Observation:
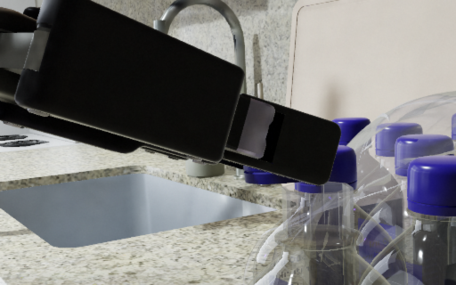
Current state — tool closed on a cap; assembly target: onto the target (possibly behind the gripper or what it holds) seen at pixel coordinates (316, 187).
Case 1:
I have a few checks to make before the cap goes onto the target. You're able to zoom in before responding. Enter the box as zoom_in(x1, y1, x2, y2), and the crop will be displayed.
zoom_in(200, 65, 420, 285)
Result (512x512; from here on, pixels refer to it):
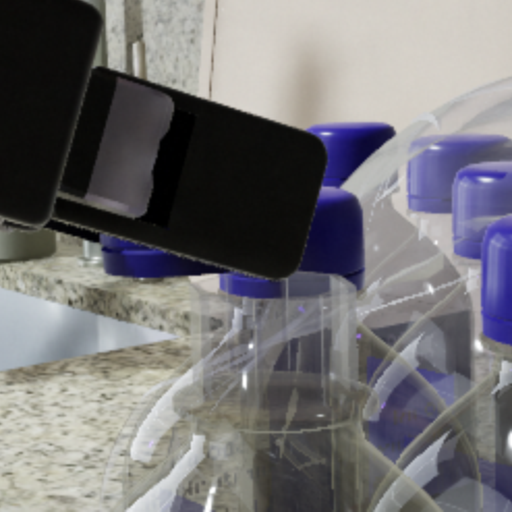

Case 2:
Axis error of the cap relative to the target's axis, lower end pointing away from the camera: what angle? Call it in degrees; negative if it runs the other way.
-3.3

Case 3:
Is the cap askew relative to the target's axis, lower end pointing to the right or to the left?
right

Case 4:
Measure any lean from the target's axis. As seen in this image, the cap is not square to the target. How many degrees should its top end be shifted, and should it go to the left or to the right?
3.0 degrees, to the right
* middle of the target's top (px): (271, 284)
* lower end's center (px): (202, 263)
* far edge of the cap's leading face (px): (204, 252)
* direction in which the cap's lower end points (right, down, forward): [0.09, 0.99, 0.05]
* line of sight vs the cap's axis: 83.5°
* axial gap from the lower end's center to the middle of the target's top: 3.5 mm
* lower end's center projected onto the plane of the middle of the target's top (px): (203, 285)
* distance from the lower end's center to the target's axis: 10.4 mm
